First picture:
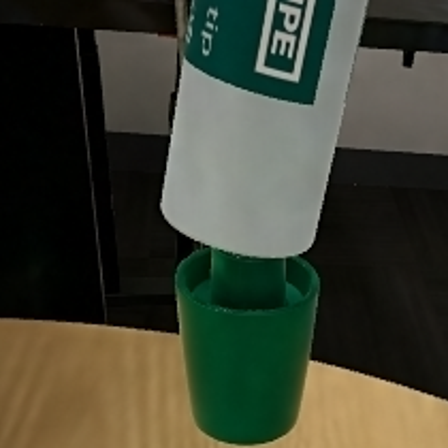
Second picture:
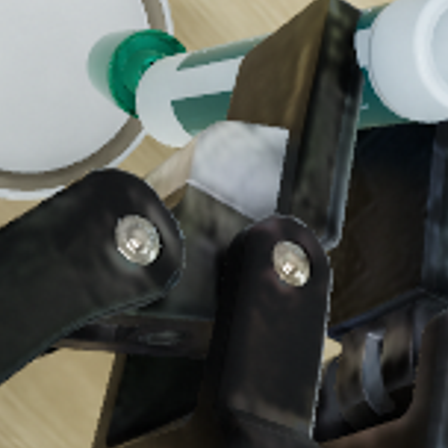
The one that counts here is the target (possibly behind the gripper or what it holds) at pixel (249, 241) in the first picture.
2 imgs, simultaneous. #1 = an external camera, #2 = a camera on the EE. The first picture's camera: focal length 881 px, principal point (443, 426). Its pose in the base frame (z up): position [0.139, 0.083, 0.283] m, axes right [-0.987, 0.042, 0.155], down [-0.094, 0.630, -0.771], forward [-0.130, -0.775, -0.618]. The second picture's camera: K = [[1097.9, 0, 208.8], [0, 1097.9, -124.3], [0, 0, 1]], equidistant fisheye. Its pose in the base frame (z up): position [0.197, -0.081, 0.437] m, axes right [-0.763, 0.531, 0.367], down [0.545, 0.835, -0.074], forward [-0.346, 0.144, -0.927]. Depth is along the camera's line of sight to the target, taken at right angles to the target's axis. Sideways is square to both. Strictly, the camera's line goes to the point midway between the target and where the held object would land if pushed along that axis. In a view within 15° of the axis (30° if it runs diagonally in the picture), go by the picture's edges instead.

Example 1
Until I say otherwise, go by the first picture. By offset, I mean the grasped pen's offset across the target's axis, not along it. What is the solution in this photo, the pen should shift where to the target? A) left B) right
B

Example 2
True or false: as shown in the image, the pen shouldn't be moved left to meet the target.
True

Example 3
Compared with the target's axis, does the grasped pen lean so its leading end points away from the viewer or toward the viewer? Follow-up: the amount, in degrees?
toward, 6°

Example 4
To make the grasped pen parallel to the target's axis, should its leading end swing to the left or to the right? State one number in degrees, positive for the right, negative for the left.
9

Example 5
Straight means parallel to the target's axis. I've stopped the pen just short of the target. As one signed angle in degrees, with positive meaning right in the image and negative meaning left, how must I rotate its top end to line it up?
-9°

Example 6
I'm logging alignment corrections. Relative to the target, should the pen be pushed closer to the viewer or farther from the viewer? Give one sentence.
It should be pushed farther from the viewer.

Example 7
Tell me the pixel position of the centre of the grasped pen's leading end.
(238, 226)

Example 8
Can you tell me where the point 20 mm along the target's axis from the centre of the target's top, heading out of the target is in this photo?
(252, 84)

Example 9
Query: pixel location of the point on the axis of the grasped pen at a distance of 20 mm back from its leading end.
(270, 56)

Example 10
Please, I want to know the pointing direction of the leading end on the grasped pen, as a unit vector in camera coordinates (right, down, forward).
[-0.29, 0.82, 0.50]

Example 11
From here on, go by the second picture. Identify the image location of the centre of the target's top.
(159, 77)

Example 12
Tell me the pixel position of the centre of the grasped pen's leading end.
(177, 101)

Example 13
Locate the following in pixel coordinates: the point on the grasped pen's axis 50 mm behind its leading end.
(300, 80)

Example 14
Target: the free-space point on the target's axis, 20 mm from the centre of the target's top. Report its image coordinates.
(194, 87)

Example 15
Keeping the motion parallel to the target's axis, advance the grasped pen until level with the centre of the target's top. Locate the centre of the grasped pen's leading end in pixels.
(170, 98)

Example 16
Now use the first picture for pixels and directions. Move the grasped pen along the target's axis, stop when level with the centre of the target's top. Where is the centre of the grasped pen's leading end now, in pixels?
(238, 259)
